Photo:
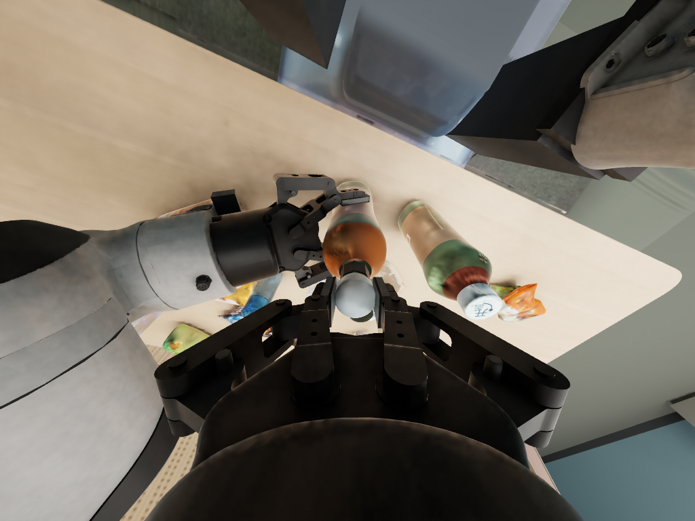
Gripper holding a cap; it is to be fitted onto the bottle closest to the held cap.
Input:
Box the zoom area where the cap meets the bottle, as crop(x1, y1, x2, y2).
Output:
crop(320, 240, 420, 340)
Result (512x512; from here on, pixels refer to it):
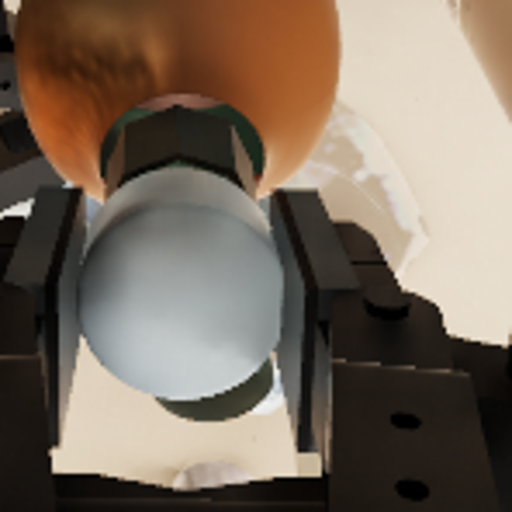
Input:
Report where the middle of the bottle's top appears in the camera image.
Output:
(180, 216)
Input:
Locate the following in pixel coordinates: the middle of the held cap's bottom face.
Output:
(179, 257)
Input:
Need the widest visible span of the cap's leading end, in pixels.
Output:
192
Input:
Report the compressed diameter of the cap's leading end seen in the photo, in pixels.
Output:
179
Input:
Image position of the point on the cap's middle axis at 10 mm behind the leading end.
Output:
(180, 284)
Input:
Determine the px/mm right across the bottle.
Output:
6.4
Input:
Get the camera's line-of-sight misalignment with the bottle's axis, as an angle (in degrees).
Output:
39
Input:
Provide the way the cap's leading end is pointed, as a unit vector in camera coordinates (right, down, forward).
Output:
[0.02, -0.24, 0.97]
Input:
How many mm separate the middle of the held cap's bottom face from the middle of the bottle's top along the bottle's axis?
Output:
5.9 mm
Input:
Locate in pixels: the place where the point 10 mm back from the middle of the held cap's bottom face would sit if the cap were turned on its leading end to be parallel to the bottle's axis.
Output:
(181, 304)
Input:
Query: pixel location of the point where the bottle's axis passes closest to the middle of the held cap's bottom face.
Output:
(181, 241)
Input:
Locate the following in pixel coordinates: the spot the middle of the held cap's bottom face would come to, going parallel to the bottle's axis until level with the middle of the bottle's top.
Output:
(178, 233)
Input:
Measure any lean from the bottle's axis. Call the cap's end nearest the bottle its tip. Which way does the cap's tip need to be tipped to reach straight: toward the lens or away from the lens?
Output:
Toward the lens, by 19°.
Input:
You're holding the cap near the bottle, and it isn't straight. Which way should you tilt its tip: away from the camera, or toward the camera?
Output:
toward
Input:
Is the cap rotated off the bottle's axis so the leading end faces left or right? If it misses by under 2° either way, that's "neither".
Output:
neither
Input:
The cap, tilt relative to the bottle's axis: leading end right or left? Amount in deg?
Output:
0°
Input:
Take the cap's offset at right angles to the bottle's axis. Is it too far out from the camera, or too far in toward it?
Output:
Too far out from the camera, 3.3 mm.
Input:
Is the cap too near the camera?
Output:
No
